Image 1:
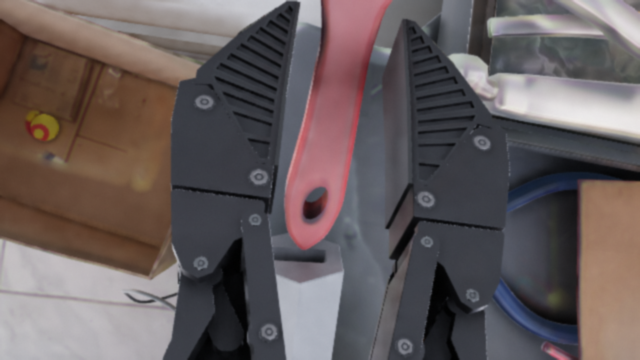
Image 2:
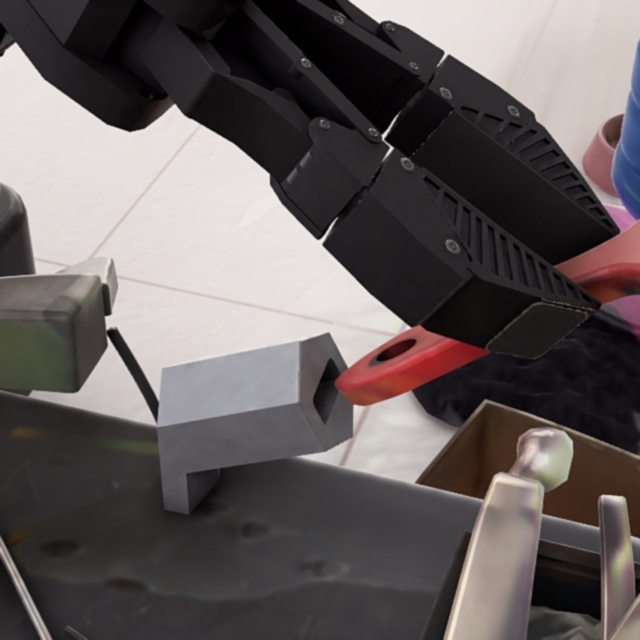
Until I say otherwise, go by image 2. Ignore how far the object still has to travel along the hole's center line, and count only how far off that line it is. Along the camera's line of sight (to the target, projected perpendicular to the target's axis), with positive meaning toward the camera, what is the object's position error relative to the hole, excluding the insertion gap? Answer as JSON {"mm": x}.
{"mm": 1.2}
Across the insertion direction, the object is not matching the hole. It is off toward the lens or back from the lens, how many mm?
Toward the lens, 1.2 mm.
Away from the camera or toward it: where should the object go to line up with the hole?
Away from it
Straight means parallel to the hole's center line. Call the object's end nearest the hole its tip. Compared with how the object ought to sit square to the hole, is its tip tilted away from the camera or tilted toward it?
Away from the camera
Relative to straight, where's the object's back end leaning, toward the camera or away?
It's leaning toward the camera.
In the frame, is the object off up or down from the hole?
down
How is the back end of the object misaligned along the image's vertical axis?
Tilted up
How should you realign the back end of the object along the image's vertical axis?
Tilt it down
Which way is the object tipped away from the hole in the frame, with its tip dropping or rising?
dropping
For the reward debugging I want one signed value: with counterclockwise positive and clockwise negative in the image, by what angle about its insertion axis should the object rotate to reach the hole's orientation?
2°
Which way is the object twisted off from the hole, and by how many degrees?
Clockwise, 2°
